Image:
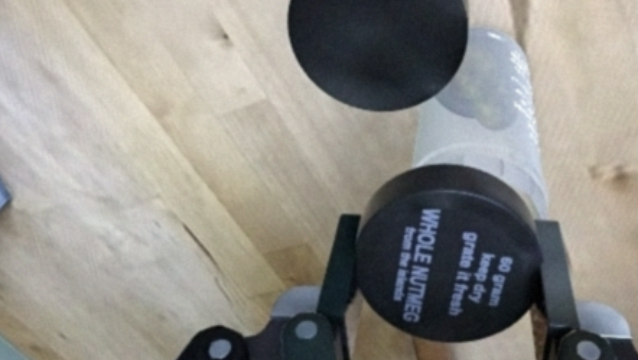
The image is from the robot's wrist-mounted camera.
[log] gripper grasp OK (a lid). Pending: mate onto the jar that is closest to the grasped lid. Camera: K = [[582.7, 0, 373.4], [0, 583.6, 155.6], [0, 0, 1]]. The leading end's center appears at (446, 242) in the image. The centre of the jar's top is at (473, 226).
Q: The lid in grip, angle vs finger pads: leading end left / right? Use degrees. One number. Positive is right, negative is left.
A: -1

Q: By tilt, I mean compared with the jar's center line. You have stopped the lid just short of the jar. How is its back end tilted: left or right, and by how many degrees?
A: Right, 3°

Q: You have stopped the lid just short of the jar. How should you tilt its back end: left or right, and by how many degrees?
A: Left, 3°

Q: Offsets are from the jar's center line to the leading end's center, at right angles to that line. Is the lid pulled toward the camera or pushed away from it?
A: pulled

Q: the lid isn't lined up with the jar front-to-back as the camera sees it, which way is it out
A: forward, toward the camera

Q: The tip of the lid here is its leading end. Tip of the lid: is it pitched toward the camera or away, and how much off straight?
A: Away, 9°
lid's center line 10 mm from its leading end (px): (446, 264)
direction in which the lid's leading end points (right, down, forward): [0.11, -0.45, 0.89]
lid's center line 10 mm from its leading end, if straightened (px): (444, 268)
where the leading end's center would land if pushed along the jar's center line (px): (450, 199)
